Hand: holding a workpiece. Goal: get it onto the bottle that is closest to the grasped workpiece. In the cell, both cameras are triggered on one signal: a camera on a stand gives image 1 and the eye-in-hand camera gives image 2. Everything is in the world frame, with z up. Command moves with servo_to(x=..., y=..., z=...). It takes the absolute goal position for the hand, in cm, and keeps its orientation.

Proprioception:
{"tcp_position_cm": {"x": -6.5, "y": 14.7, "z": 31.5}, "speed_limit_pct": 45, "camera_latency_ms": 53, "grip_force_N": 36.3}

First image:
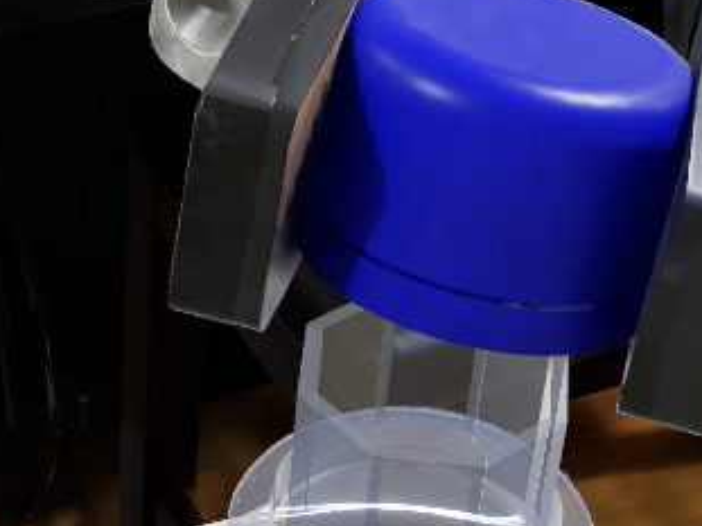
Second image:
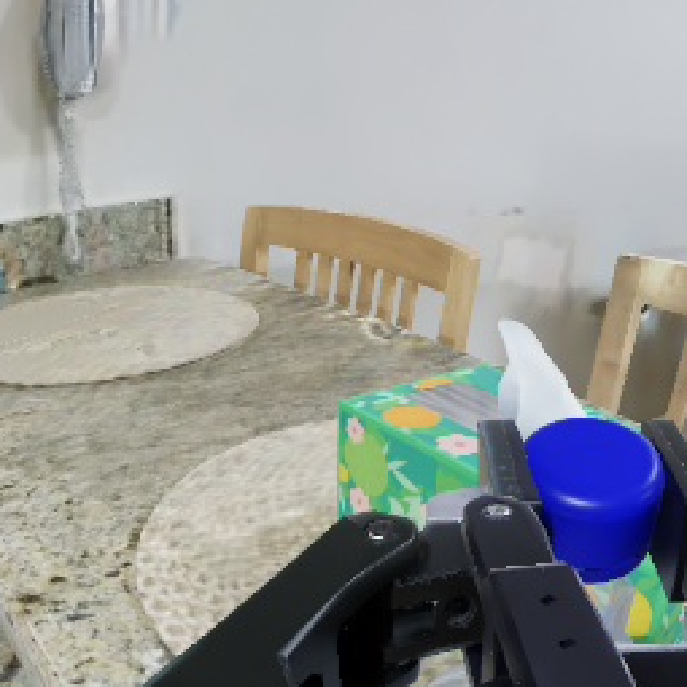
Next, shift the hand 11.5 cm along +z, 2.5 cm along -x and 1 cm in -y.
servo_to(x=-9.0, y=13.7, z=43.0)
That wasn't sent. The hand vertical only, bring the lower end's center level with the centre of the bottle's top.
servo_to(x=-6.5, y=14.7, z=30.3)
